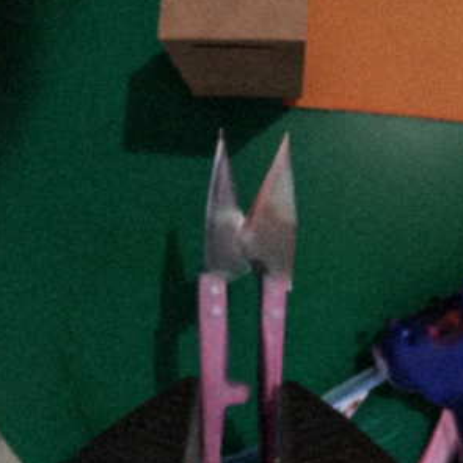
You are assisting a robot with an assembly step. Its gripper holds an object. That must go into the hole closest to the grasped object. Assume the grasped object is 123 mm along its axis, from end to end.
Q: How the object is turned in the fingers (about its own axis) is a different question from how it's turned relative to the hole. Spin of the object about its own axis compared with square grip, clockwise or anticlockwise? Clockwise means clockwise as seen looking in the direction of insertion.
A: clockwise
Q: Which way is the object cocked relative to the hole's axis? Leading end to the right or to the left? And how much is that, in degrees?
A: 0°
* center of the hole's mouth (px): (236, 46)
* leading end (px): (254, 129)
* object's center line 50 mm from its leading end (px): (248, 301)
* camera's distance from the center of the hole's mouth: 18.8 cm
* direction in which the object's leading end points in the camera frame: [0.03, -1.00, 0.05]
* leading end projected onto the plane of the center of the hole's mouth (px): (258, 45)
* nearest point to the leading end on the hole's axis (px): (231, 129)
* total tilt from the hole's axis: 0°
